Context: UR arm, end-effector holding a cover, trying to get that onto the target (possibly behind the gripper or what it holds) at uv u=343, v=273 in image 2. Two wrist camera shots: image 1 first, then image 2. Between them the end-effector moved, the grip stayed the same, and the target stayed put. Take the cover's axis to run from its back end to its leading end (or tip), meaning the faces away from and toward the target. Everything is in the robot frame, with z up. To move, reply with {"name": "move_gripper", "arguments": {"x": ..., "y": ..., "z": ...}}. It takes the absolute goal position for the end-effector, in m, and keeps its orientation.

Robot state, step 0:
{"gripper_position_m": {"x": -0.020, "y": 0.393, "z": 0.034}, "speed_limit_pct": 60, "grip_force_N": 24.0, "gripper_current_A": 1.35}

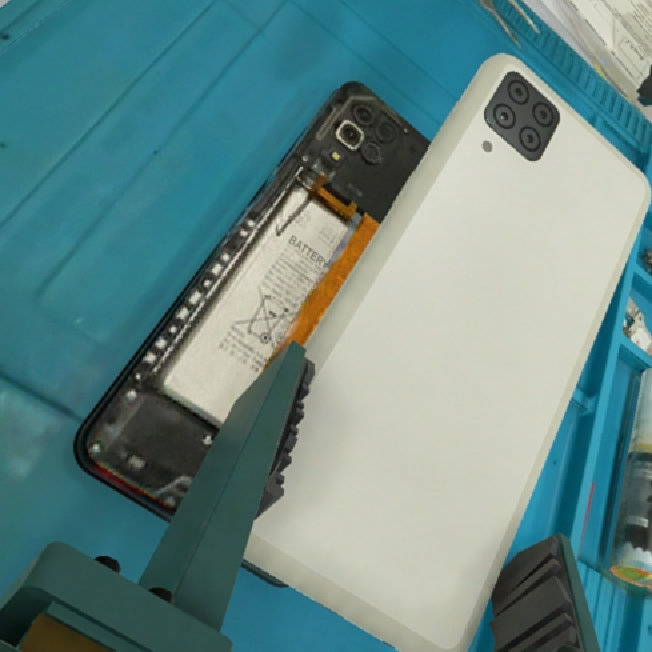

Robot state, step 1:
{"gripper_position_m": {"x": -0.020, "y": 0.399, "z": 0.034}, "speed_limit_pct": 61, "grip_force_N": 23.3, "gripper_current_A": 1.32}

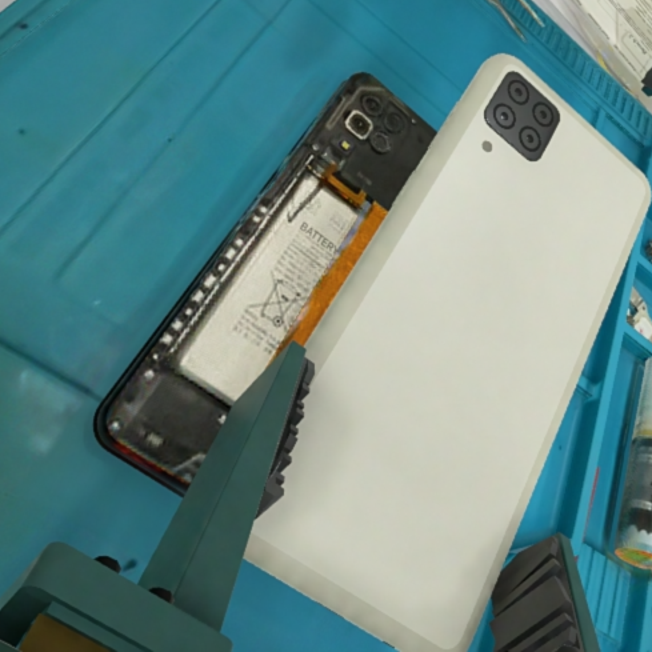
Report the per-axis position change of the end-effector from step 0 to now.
{"x": 0.000, "y": 0.006, "z": 0.000}
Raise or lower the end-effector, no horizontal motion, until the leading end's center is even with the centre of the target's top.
{"name": "move_gripper", "arguments": {"x": -0.020, "y": 0.399, "z": -0.005}}
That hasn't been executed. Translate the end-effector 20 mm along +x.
{"name": "move_gripper", "arguments": {"x": 0.000, "y": 0.399, "z": 0.034}}
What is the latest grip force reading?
23.3 N
